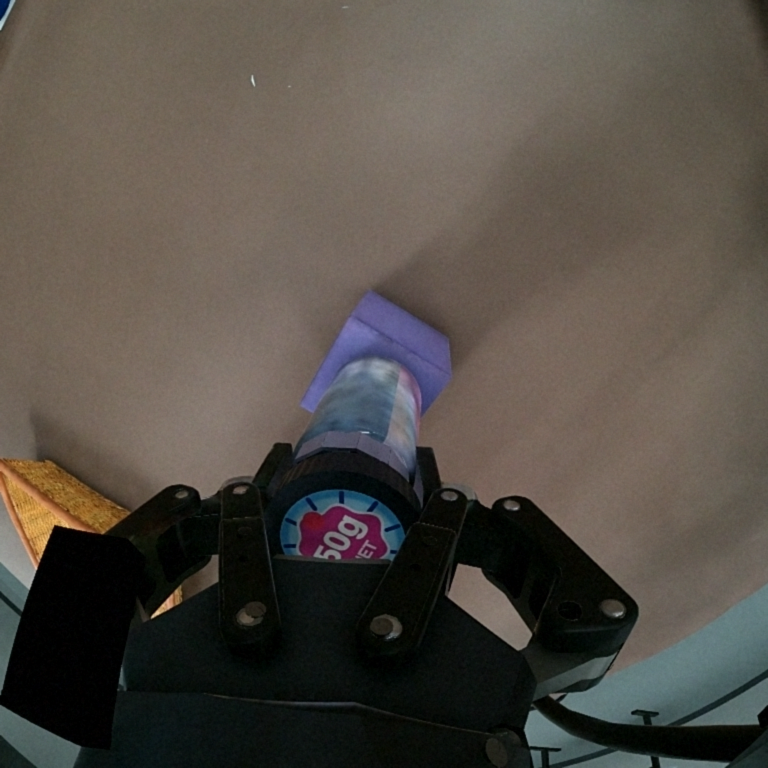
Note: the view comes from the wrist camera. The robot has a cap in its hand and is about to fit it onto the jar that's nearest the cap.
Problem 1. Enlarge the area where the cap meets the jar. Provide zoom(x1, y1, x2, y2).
zoom(210, 370, 460, 620)
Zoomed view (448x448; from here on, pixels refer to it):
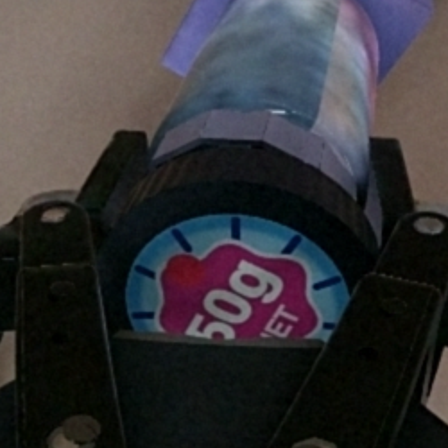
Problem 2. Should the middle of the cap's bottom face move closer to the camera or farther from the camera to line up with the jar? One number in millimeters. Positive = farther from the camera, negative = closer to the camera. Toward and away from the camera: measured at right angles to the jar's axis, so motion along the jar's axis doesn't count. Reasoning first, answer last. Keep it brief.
Leading end at (243, 270), jar at (242, 228)
Gap along the axis ≈ 11.2 mm
Pushed straight on, it lands at (254, 231)
Its miss has a component of 0.0 px farther from the camera
Scale that way ≈ 3.52 px/mm
Offset = 0.0 / 3.52 = 0.0 mm
=> 0.0
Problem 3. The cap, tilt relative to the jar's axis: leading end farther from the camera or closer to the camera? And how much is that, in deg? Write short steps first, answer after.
Leading end at (243, 270)
10 mm back along its center line: (238, 300)
If it were straight, that would be at (232, 309)
The difference has a component of 8.5 px closer to the camera
At about 3.5 px/mm, that's 8.5 / 3.5 = 2.4 mm
Its back end leans asin(2.4 / 10) = 14° that way, so its leading end points farther from the camera
=> 14 deg farther
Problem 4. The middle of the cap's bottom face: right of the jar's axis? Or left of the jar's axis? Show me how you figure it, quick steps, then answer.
Leading end at (243, 270), jar at (242, 228)
Gap along the axis ≈ 11.2 mm
Pushed straight on, it lands at (254, 231)
Its miss has a component of 11.7 px right
Scale that way ≈ 4.99 px/mm
Offset = 11.7 / 4.99 = 2.3 mm
=> right
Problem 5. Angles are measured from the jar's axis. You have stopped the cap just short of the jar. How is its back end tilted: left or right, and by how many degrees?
Right, 3°
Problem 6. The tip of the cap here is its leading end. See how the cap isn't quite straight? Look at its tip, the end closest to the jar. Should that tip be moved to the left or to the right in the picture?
Right
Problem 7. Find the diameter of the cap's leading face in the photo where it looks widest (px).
272
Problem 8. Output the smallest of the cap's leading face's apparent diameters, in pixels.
223
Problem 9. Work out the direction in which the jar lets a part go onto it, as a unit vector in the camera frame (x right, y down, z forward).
[0.12, -0.44, 0.89]
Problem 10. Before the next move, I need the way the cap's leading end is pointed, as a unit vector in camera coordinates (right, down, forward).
[0.01, -0.23, 0.97]
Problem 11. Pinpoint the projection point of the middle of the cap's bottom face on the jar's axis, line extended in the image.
(231, 267)
